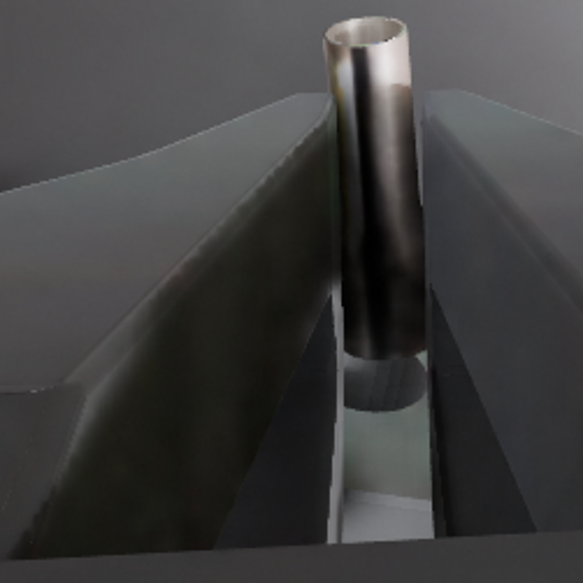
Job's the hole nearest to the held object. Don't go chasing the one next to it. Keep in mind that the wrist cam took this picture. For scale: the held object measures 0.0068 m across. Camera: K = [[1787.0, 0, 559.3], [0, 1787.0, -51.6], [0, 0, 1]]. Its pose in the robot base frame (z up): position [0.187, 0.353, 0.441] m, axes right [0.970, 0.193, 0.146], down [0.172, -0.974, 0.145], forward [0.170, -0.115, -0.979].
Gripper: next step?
Swing the held object's tail end 15 degrees right, pivoting on its leading end. Shift the held object 1 mm left and 6 mm away from the camera. Then push it straight in.
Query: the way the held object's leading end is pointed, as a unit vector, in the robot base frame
[0.26, -0.95, -0.16]
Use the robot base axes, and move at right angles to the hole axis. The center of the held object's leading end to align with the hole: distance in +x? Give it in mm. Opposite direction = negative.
0
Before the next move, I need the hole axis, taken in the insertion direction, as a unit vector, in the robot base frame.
[0.00, -0.97, -0.24]
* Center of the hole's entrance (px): x=364, y=371
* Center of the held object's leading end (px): x=390, y=332
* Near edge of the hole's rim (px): x=355, y=410
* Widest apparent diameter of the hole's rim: 130 px
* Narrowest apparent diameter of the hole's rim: 75 px
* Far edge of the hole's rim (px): x=373, y=335
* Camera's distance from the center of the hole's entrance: 12.7 cm
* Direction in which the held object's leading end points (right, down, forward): [0.04, 0.95, 0.32]
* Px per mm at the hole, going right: 14.5
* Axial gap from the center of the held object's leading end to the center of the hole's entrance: 8 mm
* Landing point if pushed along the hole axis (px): x=367, y=430
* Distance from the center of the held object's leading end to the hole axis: 6 mm
